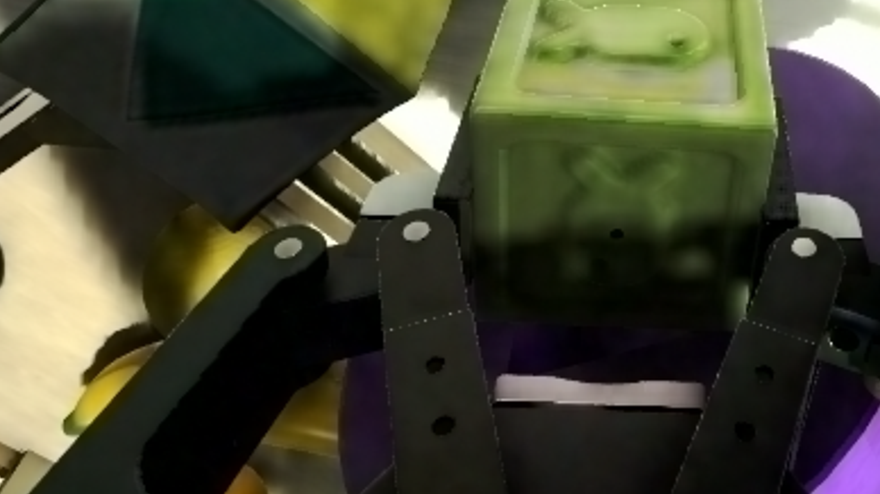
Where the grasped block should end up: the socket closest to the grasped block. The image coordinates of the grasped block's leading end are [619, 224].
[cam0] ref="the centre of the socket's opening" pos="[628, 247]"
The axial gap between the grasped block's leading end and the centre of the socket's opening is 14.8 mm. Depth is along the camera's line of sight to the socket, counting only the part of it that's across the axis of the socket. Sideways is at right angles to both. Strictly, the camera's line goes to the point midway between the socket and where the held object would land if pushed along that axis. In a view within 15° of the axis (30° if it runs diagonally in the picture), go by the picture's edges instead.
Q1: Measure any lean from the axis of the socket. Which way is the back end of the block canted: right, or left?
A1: It's canted right.
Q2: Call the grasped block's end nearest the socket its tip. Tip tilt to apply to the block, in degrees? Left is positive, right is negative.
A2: -23°
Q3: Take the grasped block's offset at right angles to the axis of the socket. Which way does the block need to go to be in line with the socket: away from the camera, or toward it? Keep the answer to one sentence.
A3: It needs to go away from the camera.
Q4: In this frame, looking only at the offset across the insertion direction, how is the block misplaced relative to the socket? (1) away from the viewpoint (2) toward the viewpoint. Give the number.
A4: 2
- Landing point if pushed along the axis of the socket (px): [643, 265]
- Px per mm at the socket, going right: 4.3
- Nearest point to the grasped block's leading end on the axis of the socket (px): [604, 206]
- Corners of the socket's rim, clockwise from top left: [541, 191], [728, 136], [740, 320], [504, 383]
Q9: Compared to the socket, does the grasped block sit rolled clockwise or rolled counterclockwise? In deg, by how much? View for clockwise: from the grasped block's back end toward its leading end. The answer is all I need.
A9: 0°
